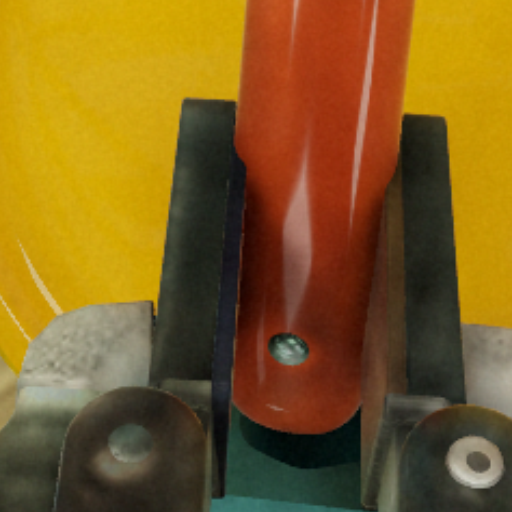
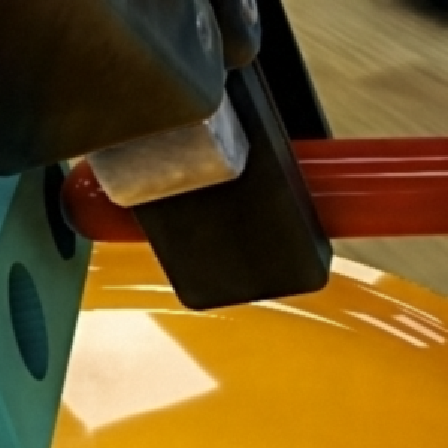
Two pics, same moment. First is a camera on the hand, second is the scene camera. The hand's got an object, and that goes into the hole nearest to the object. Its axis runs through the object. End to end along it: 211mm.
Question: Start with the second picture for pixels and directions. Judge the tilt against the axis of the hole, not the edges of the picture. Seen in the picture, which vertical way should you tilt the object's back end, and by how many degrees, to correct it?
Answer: Up, 11°

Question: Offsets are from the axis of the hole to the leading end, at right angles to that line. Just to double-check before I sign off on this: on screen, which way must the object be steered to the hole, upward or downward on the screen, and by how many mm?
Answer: Downward, 2 mm

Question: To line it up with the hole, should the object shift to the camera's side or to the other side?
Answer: the camera's side

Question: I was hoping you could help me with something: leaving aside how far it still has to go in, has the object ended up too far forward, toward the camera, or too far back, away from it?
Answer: back

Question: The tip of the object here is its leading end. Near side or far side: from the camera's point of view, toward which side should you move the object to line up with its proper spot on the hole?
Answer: Near side

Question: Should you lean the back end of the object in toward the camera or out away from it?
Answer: away

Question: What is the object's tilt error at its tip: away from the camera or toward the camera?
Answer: The tip is off by 5° away from the camera.

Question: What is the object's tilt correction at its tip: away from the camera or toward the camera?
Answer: The tip needs 5° toward the camera.
